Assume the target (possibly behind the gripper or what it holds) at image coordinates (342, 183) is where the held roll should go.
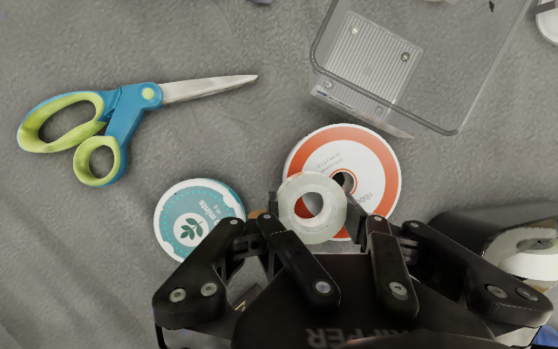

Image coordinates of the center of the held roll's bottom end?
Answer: (309, 202)
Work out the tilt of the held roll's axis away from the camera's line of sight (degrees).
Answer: 17°
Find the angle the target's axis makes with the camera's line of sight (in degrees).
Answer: 20°
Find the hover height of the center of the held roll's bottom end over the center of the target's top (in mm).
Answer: 4.9 mm
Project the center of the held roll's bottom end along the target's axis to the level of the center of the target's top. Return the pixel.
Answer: (308, 200)
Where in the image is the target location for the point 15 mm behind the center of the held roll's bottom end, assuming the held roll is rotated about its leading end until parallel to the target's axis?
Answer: (312, 206)
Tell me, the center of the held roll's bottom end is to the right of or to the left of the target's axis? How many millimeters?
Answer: Left, 28.6 mm
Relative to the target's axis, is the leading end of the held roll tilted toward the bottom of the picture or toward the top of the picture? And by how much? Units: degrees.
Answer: Up, 1°
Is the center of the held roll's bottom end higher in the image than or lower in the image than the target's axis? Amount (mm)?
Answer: Lower, 14.4 mm
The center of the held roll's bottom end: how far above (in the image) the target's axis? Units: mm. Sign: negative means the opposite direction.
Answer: -14.4
